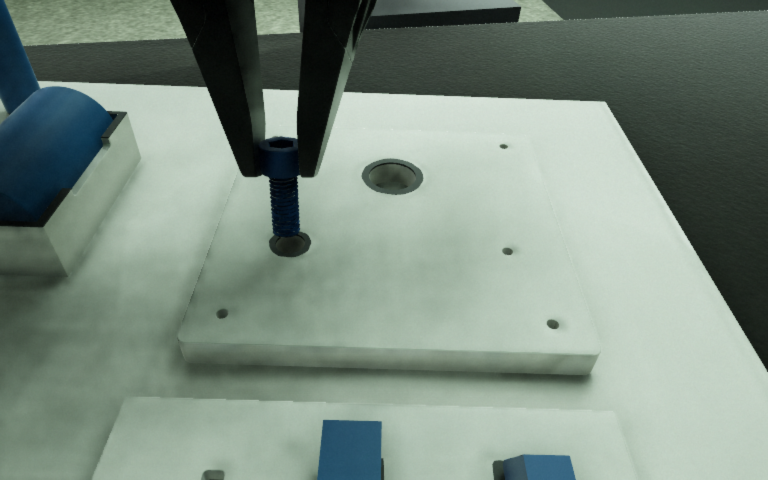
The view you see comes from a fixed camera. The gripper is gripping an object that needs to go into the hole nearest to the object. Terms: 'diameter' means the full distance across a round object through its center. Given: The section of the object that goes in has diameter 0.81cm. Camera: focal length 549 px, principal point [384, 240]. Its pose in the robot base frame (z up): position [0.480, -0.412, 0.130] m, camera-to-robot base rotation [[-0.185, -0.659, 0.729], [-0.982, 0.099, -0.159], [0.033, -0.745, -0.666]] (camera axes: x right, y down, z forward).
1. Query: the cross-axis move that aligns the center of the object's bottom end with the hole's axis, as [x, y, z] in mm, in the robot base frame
[0.6, -0.7, 0.0]
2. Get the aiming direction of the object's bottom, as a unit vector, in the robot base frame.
[-0.20, 0.04, -0.98]
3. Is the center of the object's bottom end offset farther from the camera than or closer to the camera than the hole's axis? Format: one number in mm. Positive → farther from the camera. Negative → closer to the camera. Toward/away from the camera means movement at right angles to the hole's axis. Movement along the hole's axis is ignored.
-0.6
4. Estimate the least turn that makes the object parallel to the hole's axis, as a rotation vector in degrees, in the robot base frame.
[-2, -12, 0]
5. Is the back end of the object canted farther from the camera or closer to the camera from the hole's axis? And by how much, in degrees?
Farther, 12°
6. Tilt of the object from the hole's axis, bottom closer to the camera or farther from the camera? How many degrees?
Closer, 12°
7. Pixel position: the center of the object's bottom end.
[286, 232]
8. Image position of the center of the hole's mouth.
[290, 243]
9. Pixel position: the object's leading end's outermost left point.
[272, 232]
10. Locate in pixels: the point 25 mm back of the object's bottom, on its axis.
[281, 154]
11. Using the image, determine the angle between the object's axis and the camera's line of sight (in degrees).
61°
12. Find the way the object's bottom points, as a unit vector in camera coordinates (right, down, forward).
[-0.04, 0.87, 0.50]
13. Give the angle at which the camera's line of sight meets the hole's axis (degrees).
48°
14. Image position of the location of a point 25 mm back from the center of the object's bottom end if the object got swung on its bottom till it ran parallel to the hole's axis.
[278, 162]
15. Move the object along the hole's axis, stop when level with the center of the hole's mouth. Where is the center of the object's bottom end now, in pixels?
[287, 244]
